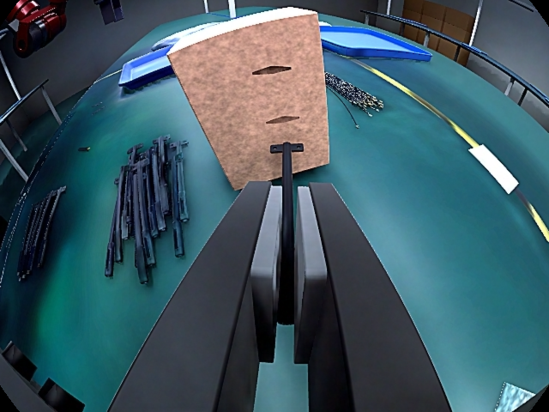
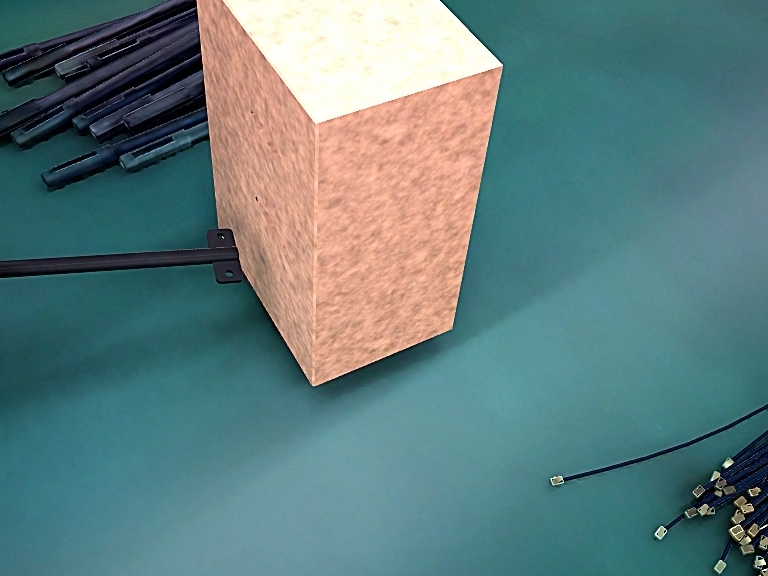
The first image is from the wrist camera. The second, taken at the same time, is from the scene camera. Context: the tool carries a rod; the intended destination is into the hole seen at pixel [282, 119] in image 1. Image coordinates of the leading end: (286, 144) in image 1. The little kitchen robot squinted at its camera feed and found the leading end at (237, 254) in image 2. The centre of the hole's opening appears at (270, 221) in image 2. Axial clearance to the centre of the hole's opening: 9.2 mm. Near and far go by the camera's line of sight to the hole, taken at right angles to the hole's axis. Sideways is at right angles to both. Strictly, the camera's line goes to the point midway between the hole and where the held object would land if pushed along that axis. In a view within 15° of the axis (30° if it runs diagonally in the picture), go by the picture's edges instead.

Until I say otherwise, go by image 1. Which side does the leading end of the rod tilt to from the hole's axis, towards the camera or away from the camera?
Away
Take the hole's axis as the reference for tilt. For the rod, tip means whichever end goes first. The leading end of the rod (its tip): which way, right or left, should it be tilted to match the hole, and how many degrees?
Left, 10°
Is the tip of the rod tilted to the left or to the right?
The tip is tilted to the right.
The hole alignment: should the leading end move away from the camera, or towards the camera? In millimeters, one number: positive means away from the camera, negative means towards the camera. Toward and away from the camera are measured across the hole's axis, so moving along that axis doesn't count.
-10
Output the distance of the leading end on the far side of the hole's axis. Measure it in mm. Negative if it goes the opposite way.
10
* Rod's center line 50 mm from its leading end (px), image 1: (287, 209)
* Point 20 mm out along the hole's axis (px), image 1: (292, 139)
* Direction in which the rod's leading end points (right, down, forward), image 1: [0.03, -0.71, 0.70]
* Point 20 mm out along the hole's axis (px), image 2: (200, 245)
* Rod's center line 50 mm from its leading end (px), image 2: (47, 266)
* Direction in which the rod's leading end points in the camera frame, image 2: [0.93, -0.08, 0.36]
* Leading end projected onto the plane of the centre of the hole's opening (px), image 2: (268, 243)
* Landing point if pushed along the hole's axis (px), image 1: (282, 135)
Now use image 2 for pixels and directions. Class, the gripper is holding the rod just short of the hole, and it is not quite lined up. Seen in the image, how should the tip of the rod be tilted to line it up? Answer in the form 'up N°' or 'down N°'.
up 15°
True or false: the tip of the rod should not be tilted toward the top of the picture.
False
